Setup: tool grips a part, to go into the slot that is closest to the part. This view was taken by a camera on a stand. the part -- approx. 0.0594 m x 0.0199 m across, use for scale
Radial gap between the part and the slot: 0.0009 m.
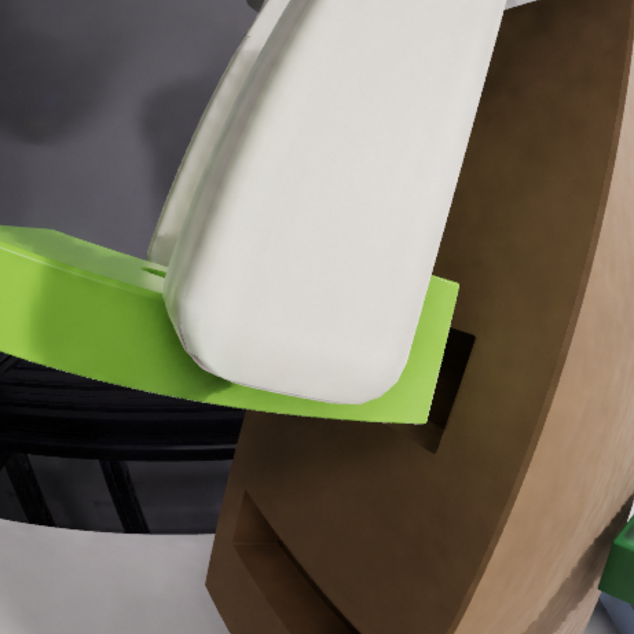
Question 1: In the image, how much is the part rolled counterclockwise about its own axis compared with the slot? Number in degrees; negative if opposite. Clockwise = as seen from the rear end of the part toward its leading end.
3

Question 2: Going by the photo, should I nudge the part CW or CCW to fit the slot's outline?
Nudge it 3° CW.

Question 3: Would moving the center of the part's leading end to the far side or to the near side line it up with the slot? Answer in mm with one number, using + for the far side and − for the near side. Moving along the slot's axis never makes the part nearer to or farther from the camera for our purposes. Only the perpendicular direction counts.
8.5

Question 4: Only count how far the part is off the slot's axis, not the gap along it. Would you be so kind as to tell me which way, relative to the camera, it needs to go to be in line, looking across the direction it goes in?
Away from the camera

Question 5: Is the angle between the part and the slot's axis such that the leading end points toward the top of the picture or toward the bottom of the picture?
Up

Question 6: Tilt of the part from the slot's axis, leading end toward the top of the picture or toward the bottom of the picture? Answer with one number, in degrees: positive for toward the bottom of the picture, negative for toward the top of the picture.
-3

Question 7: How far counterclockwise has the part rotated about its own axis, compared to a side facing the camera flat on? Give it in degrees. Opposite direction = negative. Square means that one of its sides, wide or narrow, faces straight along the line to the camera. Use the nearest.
-3

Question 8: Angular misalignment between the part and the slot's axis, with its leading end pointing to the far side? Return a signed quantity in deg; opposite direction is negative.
-5

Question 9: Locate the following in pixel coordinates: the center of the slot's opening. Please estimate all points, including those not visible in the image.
(356, 348)

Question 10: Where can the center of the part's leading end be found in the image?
(343, 320)

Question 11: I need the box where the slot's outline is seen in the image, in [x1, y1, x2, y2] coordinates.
[284, 278, 476, 455]

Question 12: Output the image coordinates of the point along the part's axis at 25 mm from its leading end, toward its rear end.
(216, 288)

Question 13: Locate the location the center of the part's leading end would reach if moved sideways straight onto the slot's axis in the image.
(315, 337)

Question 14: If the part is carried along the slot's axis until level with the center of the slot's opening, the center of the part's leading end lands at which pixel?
(385, 333)

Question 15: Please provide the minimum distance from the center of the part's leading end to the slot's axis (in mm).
9.7
